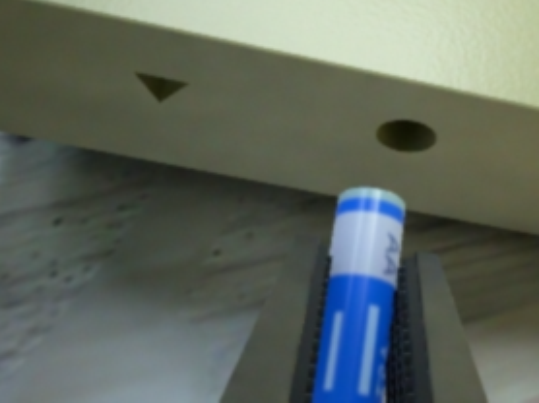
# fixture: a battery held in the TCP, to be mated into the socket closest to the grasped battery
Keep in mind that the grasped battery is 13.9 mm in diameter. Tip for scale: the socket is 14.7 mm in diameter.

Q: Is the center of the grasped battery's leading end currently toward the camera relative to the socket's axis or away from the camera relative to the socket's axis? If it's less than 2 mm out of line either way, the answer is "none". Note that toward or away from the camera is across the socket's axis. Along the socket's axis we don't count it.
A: toward
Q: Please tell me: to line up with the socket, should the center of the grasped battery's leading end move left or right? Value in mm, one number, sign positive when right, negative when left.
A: +6.1
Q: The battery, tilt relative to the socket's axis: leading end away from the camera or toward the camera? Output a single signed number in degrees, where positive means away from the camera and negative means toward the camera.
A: -4
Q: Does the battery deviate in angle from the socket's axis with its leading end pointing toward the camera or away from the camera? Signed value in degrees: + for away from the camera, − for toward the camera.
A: -4
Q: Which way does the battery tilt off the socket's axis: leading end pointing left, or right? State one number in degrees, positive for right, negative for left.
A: +1
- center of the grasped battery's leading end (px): [372, 200]
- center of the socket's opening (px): [406, 136]
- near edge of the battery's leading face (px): [373, 186]
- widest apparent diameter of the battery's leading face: 67 px
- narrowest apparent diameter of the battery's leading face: 26 px
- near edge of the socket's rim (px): [408, 120]
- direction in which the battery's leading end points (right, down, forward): [0.11, -0.82, 0.56]
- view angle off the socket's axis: 59°
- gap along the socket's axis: 26.0 mm
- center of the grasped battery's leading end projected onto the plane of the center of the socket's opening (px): [383, 96]
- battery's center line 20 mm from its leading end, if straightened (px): [361, 293]
